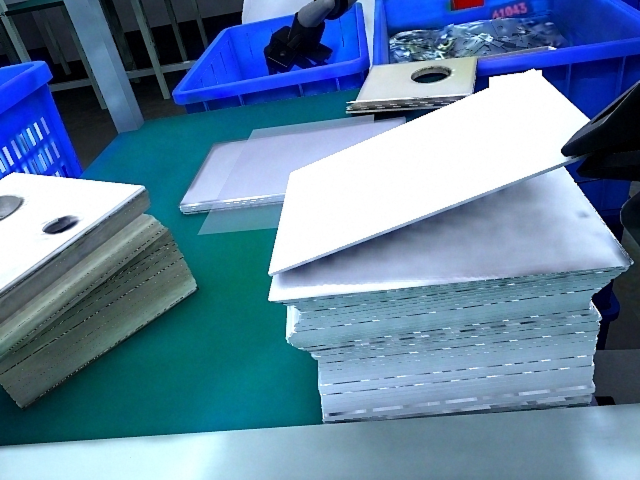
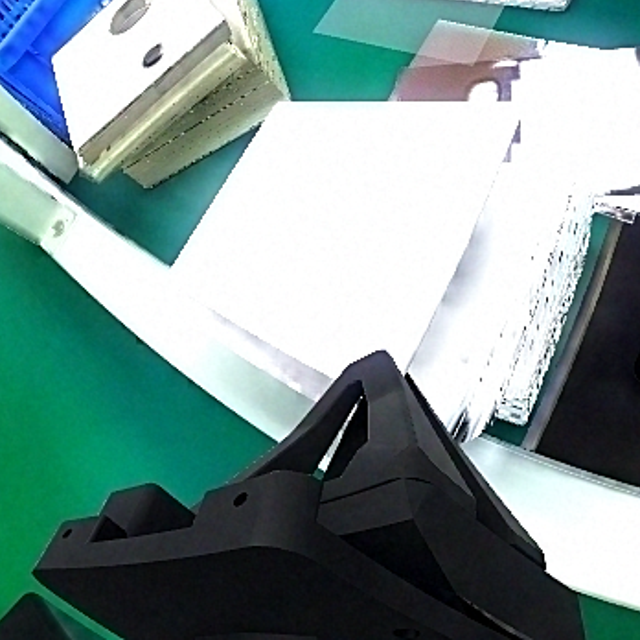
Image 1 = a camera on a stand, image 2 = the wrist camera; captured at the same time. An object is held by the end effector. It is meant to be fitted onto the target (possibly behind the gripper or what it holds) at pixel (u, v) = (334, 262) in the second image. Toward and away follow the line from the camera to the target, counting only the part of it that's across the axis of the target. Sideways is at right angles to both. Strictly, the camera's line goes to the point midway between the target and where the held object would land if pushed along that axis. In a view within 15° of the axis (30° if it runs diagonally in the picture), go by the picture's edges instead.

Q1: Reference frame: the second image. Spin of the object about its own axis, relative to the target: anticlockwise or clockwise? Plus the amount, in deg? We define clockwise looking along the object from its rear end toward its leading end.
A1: anticlockwise, 1°
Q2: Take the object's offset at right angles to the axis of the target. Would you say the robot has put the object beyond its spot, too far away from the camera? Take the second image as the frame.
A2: Yes
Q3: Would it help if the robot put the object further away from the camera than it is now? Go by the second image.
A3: No
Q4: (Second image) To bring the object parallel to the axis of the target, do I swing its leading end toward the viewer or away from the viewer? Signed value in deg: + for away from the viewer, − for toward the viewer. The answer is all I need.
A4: 16
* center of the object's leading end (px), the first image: (414, 164)
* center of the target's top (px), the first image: (428, 215)
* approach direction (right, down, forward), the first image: [0.18, 0.82, 0.54]
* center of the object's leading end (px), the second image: (316, 212)
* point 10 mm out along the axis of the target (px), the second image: (323, 254)
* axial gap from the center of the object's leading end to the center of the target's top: 24 mm
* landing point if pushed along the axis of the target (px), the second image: (341, 235)
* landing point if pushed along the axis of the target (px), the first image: (418, 204)
